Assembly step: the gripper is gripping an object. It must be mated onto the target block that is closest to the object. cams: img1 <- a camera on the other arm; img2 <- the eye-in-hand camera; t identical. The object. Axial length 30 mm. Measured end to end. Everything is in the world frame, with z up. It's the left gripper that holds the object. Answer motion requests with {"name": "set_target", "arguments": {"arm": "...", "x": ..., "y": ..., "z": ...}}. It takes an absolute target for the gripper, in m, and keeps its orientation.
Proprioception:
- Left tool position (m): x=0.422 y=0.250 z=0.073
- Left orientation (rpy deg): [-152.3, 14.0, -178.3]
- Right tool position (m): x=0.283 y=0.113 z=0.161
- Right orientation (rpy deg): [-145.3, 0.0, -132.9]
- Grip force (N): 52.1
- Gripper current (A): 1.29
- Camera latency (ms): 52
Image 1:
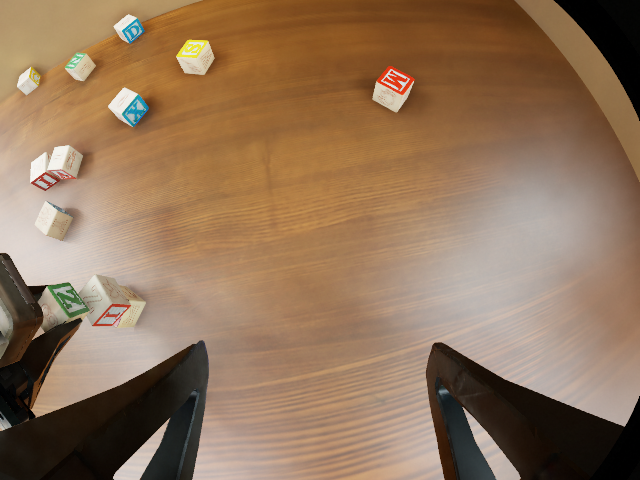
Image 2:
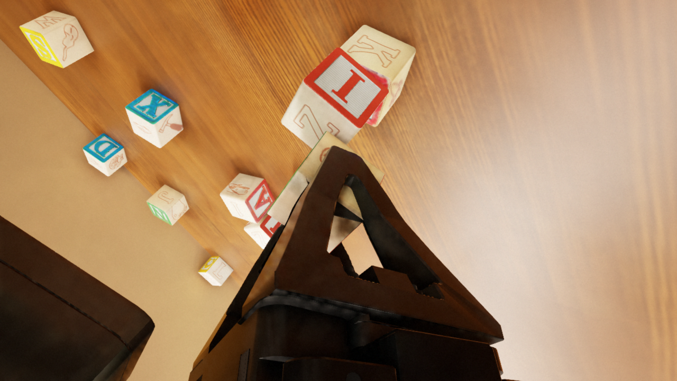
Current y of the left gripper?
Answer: 0.250 m
